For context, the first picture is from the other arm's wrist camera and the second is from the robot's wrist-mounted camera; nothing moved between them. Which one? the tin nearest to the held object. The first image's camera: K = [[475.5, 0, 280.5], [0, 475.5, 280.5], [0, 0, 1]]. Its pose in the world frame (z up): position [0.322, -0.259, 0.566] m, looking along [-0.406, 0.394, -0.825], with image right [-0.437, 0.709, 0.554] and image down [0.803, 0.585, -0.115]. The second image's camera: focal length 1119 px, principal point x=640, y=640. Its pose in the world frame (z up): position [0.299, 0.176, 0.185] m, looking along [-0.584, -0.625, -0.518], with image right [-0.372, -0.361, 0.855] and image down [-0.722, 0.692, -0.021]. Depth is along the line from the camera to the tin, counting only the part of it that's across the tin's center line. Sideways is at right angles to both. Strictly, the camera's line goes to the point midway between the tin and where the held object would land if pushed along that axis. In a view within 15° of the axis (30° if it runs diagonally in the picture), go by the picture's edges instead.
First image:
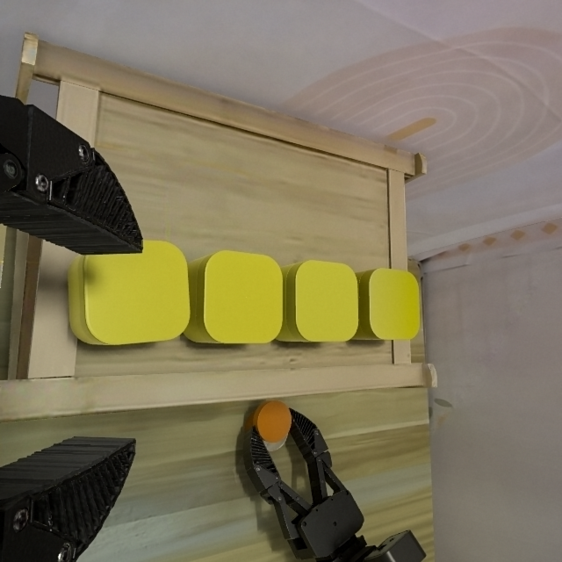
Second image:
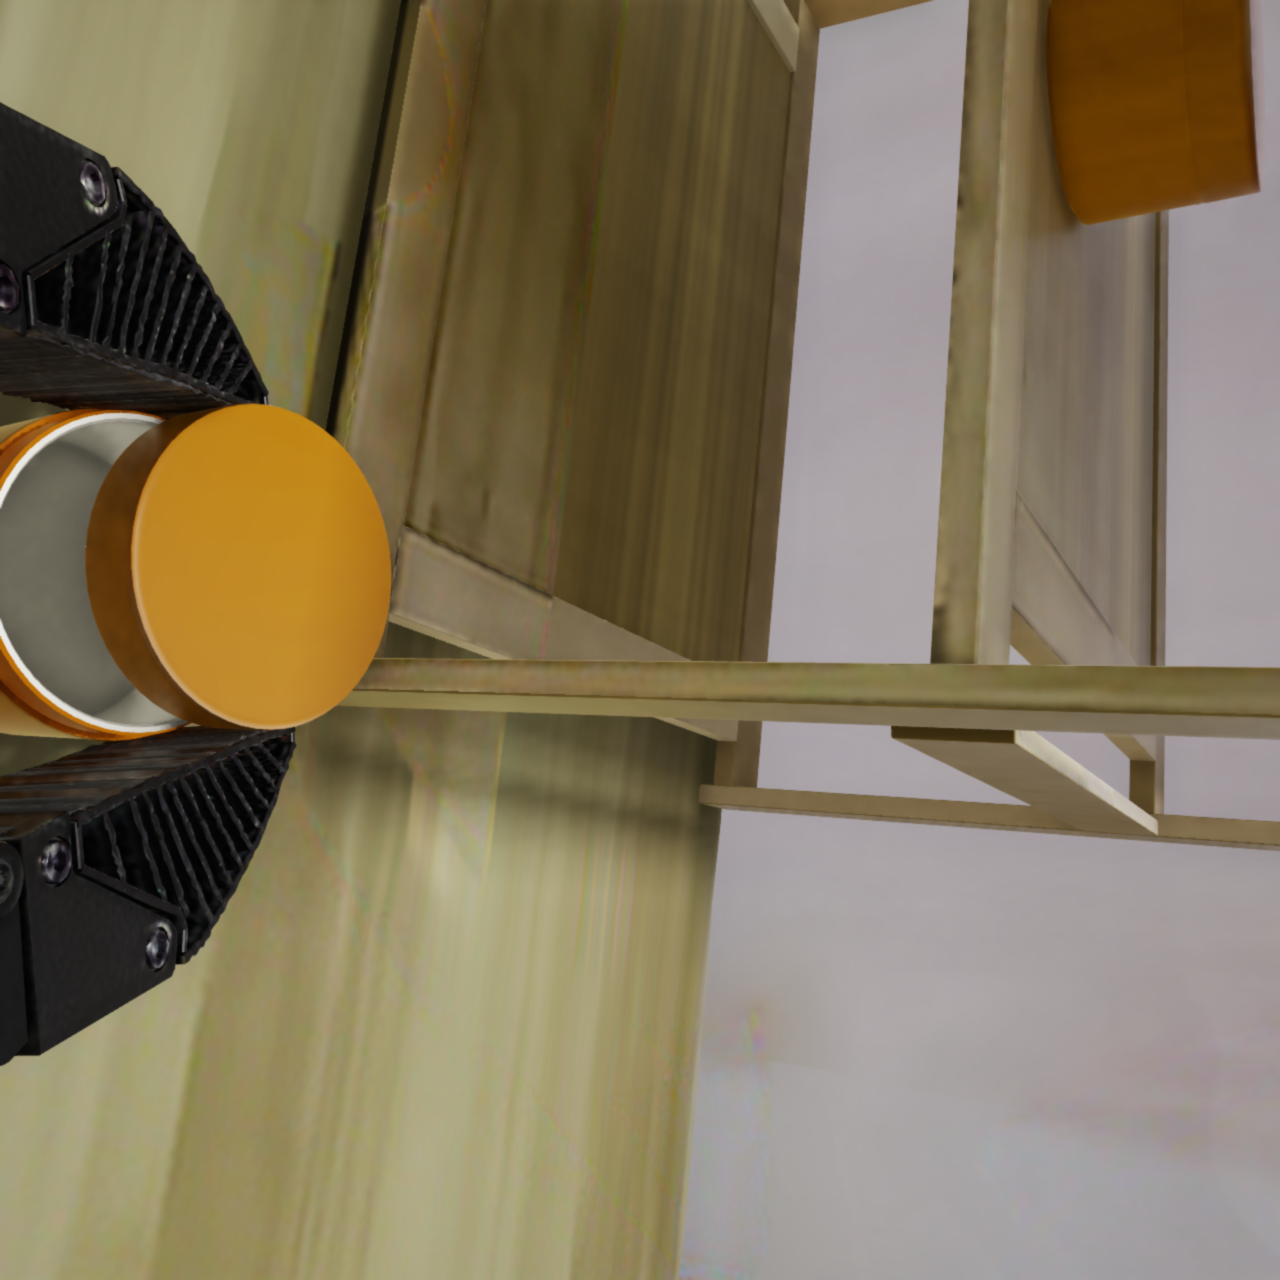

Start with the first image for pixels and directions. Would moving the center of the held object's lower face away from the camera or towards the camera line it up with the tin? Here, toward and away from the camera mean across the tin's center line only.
away

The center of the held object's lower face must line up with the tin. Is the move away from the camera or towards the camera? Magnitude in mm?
8.6 mm away

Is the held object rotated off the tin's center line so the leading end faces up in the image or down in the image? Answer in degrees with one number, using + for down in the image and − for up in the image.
0

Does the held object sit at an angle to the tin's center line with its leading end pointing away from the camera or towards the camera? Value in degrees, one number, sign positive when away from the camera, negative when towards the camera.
0
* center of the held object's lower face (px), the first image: x=270, y=420
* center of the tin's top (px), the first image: x=272, y=431
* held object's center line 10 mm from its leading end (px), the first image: x=274, y=421
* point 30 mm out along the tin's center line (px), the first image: x=285, y=434
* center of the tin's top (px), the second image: x=146, y=573
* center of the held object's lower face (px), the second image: x=232, y=570
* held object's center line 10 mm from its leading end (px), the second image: x=274, y=568
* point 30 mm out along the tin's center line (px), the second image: x=280, y=562
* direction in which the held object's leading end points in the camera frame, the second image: [-0.86, 0.01, 0.52]
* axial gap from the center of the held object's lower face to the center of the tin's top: 1.6 mm
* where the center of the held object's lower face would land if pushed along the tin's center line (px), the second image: x=226, y=571
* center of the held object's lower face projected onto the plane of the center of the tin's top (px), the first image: x=269, y=420

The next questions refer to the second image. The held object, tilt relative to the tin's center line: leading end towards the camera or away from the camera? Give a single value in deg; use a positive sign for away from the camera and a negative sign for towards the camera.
0

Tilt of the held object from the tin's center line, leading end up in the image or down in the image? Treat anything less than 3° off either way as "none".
none

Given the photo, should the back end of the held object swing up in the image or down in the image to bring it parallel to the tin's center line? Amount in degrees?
1° up
